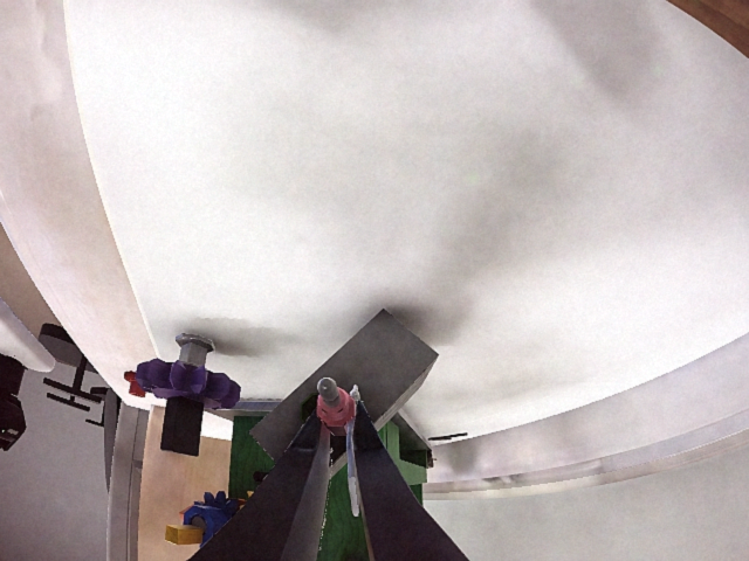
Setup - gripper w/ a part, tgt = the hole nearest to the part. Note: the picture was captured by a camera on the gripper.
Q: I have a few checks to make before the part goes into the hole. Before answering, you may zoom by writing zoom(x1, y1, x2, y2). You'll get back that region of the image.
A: zoom(260, 330, 410, 480)
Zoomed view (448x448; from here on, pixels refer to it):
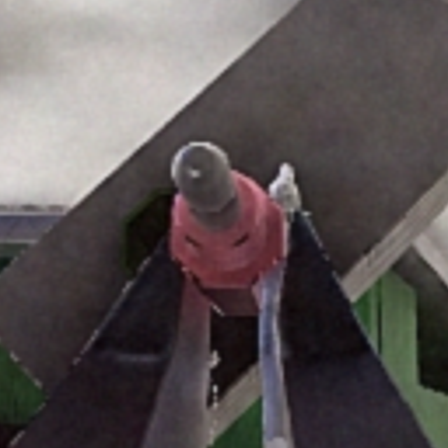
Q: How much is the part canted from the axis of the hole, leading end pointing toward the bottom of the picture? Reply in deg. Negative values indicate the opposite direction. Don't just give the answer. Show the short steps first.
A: Leading end at [243, 270]
30 mm back along its center line: [215, 204]
If it were straight, that would be at [222, 206]
The difference has a component of 1.8 px toward the top of the picture
At about 12.19 px/mm, that's 1.8 / 12.19 = 0.1 mm
Its back end leans asin(0.1 / 30) = 0° that way
Final answer: 0
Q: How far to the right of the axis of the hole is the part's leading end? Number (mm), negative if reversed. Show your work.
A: Leading end at [243, 270], hole at [180, 245]
Gap along the axis ≈ 2.8 mm
Pushed straight in, it lands at [244, 274]
Its miss has a component of 65.3 px right
Scale that way ≈ 9.31 px/mm
Offset = 65.3 / 9.31 = 7.0 mm
Final answer: 7.0
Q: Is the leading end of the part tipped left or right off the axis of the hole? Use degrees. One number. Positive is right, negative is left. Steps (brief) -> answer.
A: Leading end at [243, 270]
30 mm back along its center line: [215, 204]
If it were straight, that would be at [222, 206]
The difference has a component of 7.7 px left
At about 12.78 px/mm, that's 7.7 / 12.78 = 0.6 mm
Its back end leans asin(0.6 / 30) = 1° that way, so its leading end points right
Final answer: 1
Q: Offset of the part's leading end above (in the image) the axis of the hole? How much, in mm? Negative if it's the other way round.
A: -3.0
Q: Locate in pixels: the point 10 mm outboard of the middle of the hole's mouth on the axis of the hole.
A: [169, 226]
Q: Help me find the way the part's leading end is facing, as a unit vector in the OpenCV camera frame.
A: [-0.01, 0.53, 0.85]
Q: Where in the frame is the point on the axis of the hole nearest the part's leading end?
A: [177, 240]
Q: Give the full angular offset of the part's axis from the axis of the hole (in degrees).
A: 1°
